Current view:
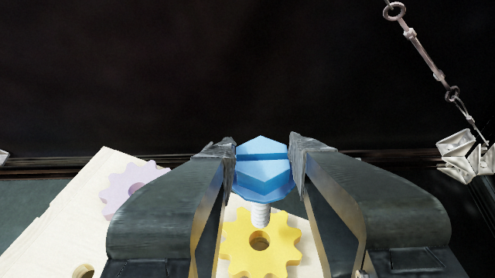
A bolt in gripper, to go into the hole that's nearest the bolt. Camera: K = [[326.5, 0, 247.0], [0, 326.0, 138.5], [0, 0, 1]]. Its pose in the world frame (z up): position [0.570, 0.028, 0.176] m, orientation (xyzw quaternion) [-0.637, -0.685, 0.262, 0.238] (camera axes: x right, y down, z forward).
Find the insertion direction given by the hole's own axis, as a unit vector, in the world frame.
[0.00, 0.00, -1.00]
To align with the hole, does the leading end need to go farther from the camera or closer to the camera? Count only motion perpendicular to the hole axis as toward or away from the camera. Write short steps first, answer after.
Leading end at [260, 219], hole at [259, 240]
Gap along the axis ≈ 18.7 mm
Pushed straight in, it lands at [259, 234]
Its miss has a component of 6.3 px farther from the camera
Scale that way ≈ 1.5 px/mm
Offset = 6.3 / 1.5 = 4.2 mm
Final answer: closer
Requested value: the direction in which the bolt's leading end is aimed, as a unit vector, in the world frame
[0.01, 0.01, -1.00]
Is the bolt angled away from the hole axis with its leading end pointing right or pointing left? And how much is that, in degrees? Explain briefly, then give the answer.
Leading end at [260, 219]
50 mm back along its center line: [262, 168]
If it were straight, that would be at [263, 169]
The difference has a component of 1.0 px left
At about 2.1 px/mm, that's 1.0 / 2.1 = 0.5 mm
Its upper end leans asin(0.5 / 50) = 1° that way, so its leading end points right
Final answer: 1° right
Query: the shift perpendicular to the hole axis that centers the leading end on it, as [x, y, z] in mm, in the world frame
[4.2, 0.0, 0.0]
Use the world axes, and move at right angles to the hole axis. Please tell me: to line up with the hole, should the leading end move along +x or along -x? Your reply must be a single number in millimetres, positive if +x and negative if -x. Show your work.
Move right ≈ 0.0 mm, along [-0.01, 1.00, 0.00]
Move farther from the camera ≈ -4.2 mm, along [-1.00, -0.01, 0.00]
x: 0.0 × -0.01 + -4.2 × -1.0 = 4.2 mm
Final answer: 4.2
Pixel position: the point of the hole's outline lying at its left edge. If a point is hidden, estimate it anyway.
[248, 239]
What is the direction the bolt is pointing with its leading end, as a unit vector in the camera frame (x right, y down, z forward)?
[0.02, 0.67, 0.74]
